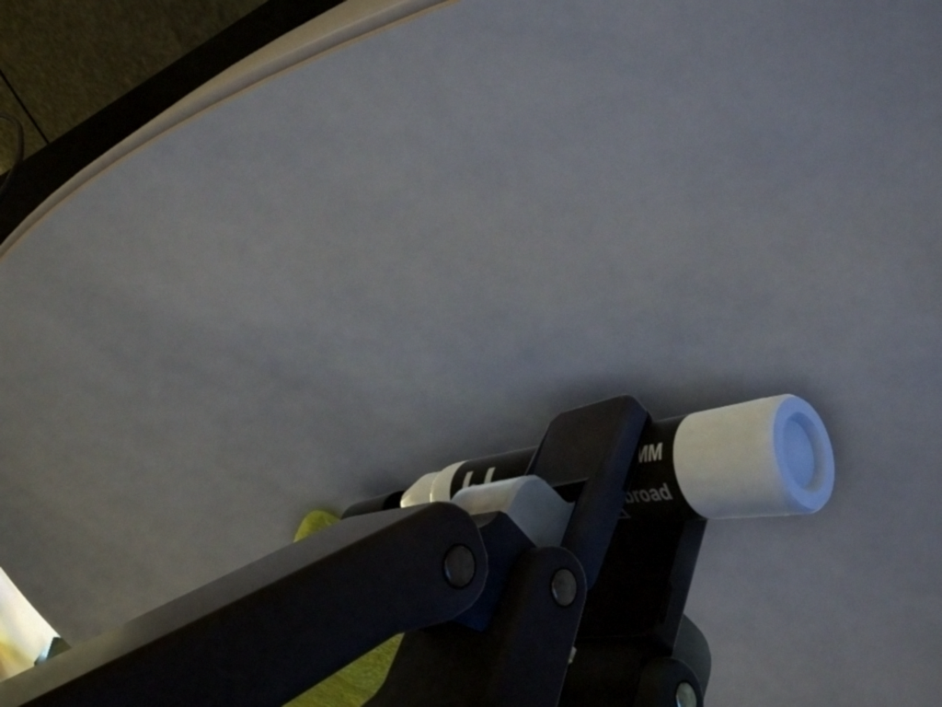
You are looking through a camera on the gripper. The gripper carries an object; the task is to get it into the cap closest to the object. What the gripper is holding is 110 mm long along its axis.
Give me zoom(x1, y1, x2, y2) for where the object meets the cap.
zoom(330, 430, 460, 560)
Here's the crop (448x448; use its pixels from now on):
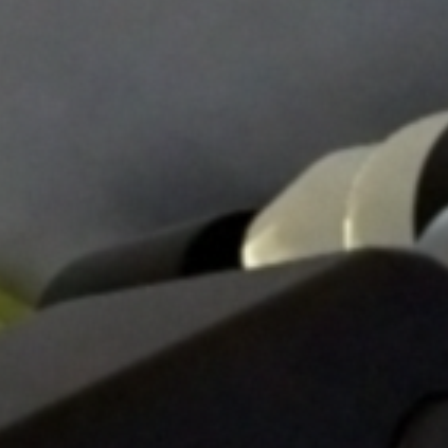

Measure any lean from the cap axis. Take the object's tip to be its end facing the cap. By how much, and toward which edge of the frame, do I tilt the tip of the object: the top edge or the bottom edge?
8° toward the bottom edge

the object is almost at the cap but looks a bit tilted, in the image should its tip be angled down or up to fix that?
its tip should be angled down.

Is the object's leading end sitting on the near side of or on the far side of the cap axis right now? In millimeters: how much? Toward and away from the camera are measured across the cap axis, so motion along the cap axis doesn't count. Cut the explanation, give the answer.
2 mm to the near side

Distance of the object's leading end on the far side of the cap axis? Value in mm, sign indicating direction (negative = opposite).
-2
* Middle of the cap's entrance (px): (257, 301)
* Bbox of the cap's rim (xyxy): [177, 211, 333, 394]

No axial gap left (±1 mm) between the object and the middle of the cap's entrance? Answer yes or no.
No
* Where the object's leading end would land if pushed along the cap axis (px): (231, 278)
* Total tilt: 8°
